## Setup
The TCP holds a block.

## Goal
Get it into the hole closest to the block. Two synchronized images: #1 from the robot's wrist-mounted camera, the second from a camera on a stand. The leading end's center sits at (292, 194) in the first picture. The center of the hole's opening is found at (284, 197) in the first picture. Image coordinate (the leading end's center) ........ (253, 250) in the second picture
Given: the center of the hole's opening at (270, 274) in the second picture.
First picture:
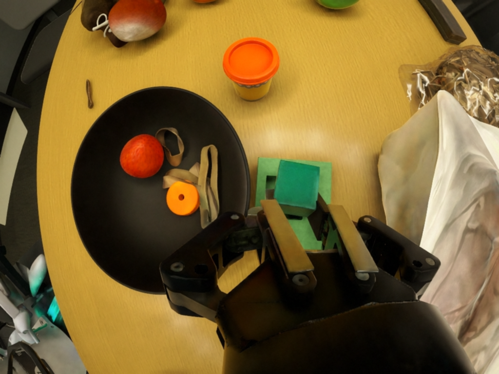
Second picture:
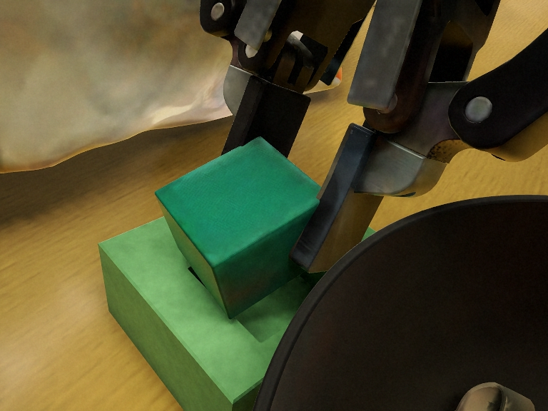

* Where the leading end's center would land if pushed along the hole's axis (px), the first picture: (290, 194)
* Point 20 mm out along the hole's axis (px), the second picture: (278, 222)
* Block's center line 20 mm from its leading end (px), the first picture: (296, 186)

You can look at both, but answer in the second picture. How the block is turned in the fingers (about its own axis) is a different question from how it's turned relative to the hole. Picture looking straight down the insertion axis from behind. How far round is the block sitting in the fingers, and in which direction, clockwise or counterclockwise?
9° clockwise

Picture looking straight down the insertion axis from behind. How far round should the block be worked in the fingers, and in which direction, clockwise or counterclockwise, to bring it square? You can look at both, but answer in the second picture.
9° counterclockwise
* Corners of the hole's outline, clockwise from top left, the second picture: (186, 267), (277, 221), (353, 281), (261, 345)
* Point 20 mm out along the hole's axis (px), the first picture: (287, 197)

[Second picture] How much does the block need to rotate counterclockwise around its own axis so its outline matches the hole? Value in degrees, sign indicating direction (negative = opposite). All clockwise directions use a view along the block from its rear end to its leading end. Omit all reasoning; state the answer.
7

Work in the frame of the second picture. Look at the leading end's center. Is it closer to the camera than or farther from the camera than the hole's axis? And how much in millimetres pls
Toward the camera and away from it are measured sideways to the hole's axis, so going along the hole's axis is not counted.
Farther, 1.5 mm
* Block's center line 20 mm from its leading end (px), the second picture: (243, 204)

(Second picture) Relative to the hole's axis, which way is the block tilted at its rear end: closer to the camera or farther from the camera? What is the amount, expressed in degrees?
Closer, 11°

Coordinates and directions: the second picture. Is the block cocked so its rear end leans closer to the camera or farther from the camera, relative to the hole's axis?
Closer

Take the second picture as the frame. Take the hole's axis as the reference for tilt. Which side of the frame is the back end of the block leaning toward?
Left
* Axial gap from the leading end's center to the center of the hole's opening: 7.1 mm
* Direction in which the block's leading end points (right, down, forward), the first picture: [0.03, 0.34, 0.94]
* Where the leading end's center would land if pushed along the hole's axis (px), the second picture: (251, 268)
